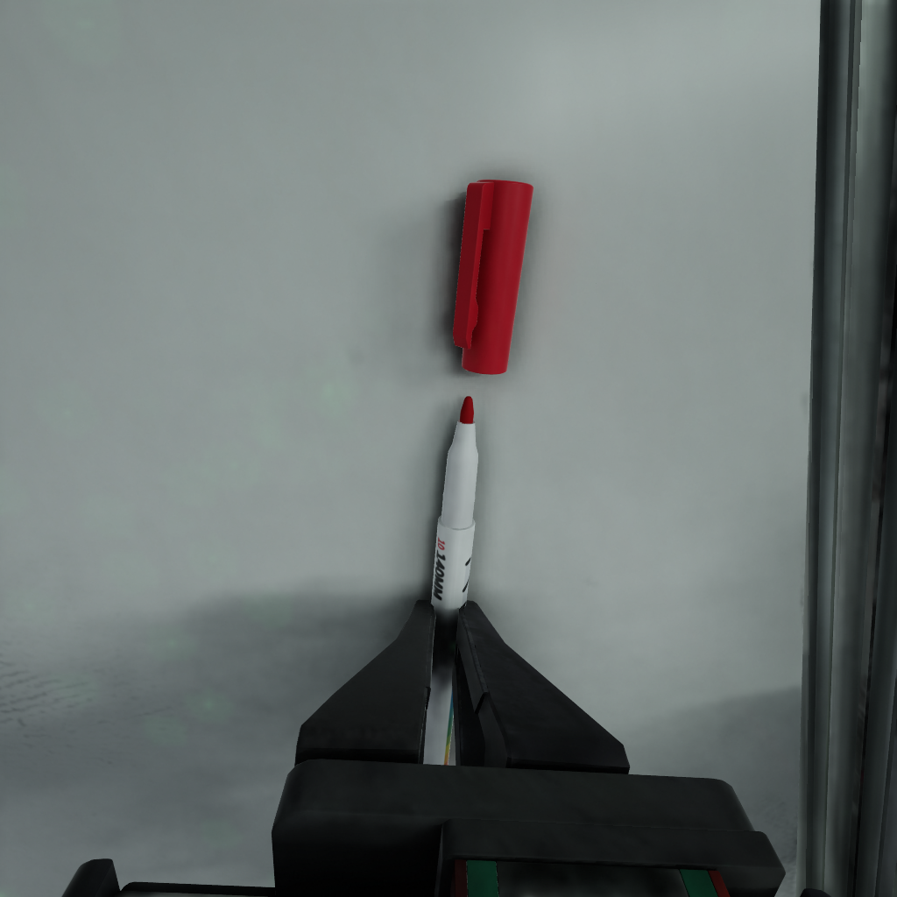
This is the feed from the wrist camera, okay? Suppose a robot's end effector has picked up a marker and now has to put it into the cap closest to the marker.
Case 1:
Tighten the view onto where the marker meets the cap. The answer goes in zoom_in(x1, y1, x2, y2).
zoom_in(390, 300, 600, 510)
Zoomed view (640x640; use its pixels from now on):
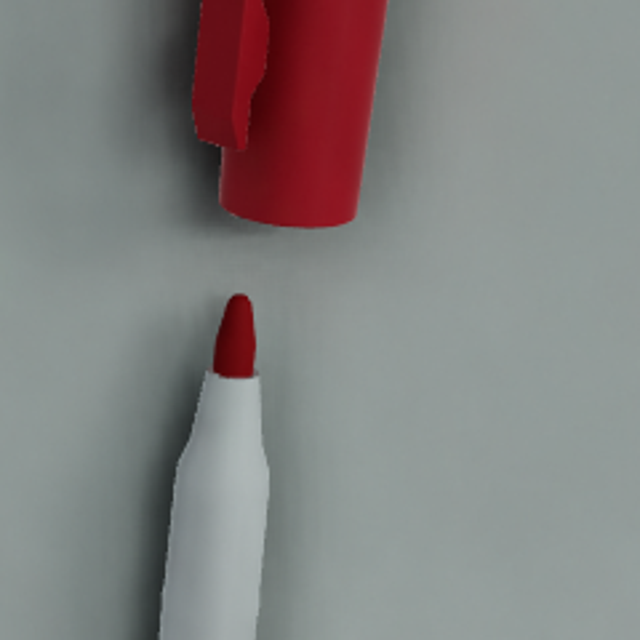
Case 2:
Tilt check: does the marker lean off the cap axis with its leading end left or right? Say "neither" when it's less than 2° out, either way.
neither
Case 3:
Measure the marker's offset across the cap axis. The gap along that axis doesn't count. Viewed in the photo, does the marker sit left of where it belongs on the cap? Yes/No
Yes
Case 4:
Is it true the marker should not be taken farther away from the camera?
Yes
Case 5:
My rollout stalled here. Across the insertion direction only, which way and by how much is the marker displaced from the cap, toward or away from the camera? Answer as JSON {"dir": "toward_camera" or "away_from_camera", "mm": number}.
{"dir": "away_from_camera", "mm": 1}
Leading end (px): (240, 293)
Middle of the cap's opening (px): (287, 210)
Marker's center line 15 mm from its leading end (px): (224, 464)
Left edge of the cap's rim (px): (227, 204)
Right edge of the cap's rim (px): (347, 216)
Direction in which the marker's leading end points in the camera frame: [0.08, -0.93, -0.37]
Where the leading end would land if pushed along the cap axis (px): (249, 202)
